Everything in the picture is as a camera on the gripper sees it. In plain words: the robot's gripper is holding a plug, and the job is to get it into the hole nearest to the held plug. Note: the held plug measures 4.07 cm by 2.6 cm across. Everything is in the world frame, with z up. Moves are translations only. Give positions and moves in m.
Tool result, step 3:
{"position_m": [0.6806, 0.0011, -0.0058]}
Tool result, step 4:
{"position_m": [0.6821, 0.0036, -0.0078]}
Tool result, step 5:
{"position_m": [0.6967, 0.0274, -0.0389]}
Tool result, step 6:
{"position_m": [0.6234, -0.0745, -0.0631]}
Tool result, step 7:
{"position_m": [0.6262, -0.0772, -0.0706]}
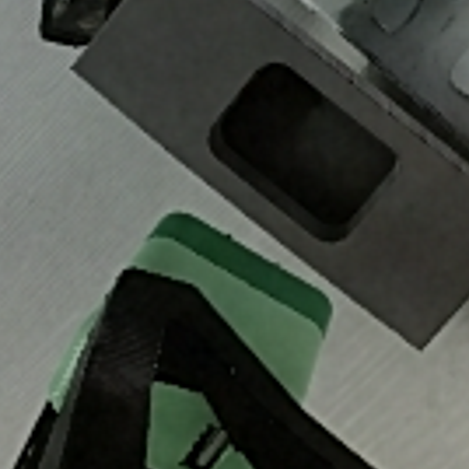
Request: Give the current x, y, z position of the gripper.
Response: [0.6262, -0.0772, -0.0706]
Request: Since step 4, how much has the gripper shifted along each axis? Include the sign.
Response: [-0.0559, -0.0808, -0.0628]
